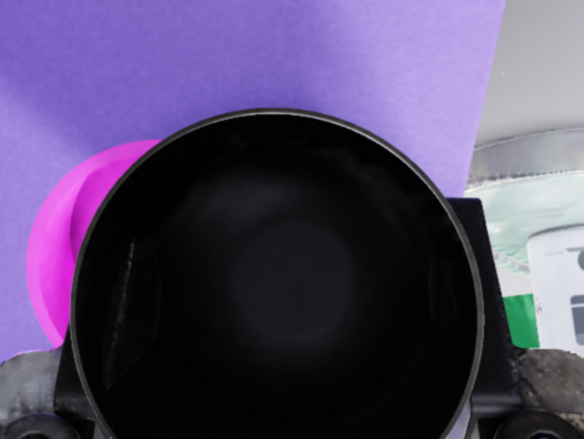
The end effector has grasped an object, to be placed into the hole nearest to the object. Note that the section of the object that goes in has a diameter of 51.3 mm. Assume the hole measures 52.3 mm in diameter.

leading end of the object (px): (293, 276)
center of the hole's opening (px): (165, 278)
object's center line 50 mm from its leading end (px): (272, 311)
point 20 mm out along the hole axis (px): (147, 320)
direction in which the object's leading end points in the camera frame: [0.12, 0.02, 0.99]
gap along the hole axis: 0.0059 m
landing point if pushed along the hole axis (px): (293, 265)

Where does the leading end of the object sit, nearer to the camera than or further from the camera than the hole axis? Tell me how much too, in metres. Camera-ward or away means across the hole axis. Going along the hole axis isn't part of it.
nearer, 0.0087 m

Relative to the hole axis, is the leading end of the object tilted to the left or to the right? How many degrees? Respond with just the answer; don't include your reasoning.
right, 6.7°

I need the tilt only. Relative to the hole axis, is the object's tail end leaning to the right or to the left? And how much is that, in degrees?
left, 6.7°

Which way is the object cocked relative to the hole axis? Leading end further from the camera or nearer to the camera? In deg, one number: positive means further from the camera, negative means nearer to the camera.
15.0

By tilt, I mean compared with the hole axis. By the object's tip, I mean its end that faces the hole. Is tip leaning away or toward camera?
away
